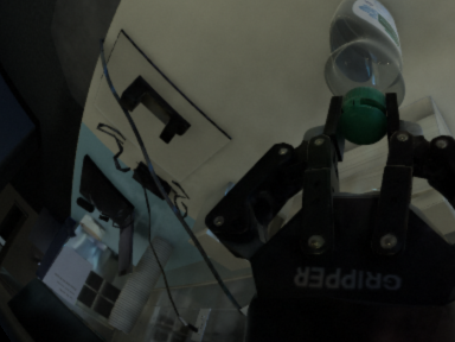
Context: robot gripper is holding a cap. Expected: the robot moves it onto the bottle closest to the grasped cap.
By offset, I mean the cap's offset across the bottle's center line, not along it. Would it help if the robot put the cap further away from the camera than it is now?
Yes
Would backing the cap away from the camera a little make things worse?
No
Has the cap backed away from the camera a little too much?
No
